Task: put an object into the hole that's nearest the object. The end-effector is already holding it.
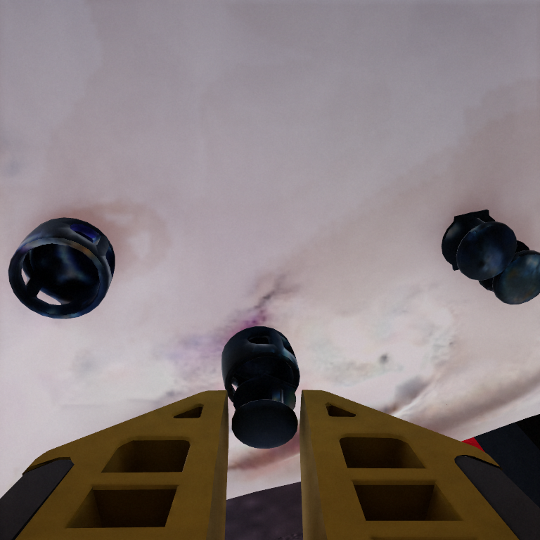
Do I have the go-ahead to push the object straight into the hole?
No. Swing the object's tail end 10 deg right and 4 deg toward the camera, pivoting on its leading end. Shift the object 2.5 mm toward the camera. Then slide it straight in.
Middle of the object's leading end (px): [264, 398]
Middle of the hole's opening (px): [263, 383]
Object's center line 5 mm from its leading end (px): [264, 417]
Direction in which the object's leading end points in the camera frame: [-0.01, -0.52, 0.85]
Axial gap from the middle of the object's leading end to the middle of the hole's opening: 1.7 mm
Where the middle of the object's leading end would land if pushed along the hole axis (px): [263, 393]
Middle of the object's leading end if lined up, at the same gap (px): [264, 388]
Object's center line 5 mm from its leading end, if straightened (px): [268, 415]
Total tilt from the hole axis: 11 deg
